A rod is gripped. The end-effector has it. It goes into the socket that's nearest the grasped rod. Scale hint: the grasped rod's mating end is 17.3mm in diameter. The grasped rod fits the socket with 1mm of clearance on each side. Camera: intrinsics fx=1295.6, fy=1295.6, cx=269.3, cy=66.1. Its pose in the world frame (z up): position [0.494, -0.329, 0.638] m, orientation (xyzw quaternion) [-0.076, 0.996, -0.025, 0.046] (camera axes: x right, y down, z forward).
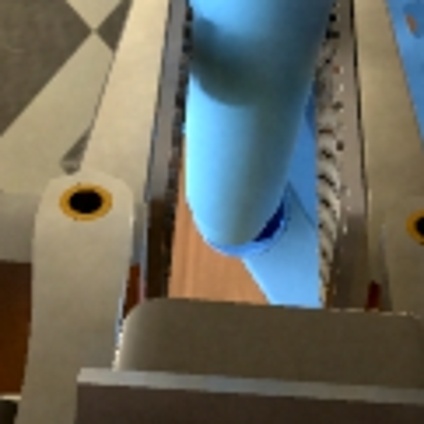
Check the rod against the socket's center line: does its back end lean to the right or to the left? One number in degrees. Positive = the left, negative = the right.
-9

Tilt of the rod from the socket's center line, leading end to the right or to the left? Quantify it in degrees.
9° left

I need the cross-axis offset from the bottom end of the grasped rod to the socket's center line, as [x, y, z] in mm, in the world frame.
[-2.2, -0.7, 0.0]

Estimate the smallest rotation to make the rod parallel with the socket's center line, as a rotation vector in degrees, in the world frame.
[-21, 6, 0]

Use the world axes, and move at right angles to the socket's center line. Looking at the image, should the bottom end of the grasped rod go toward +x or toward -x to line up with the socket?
-x

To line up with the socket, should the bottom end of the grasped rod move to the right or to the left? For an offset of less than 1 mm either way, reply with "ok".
Right

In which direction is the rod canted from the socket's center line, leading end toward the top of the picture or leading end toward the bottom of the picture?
Down

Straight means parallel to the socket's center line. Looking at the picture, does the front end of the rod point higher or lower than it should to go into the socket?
lower
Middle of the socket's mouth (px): (242, 208)
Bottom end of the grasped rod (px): (230, 211)
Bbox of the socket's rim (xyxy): [201, 167, 284, 250]
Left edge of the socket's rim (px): (201, 208)
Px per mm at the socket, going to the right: 4.3
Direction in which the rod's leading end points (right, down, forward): [-0.07, 0.39, 0.92]

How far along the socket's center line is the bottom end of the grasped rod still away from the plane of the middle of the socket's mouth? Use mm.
Can't tell exactly when looking along the axis: probably 0 to 21 mm. A look from the side would help.
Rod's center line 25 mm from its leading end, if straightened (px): (216, 217)
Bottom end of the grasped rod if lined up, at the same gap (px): (240, 209)
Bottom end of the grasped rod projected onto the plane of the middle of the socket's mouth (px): (233, 210)
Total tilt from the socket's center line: 22°
